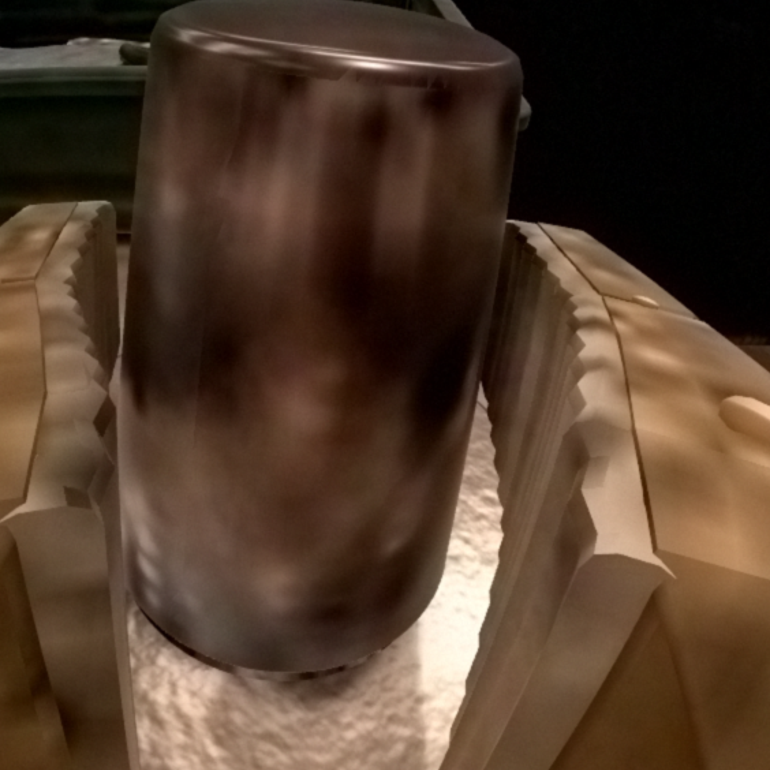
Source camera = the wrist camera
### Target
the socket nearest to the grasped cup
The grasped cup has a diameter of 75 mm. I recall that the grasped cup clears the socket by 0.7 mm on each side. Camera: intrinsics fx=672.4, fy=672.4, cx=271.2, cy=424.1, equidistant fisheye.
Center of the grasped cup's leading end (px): (280, 520)
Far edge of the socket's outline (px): (293, 411)
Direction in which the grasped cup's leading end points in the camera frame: [-0.07, 0.72, 0.69]
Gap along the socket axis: 10.3 mm
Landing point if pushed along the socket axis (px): (277, 544)
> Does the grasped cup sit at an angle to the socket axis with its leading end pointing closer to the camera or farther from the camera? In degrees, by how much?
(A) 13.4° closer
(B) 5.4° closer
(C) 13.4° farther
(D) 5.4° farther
B
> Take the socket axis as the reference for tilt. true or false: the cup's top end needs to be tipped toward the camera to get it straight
true
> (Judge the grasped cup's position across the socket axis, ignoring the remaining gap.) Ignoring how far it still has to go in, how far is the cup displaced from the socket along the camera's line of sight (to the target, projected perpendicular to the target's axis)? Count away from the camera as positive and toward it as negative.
-4.3 mm
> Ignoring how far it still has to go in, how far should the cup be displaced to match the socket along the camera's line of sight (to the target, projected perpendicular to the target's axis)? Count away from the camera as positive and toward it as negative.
+4.3 mm
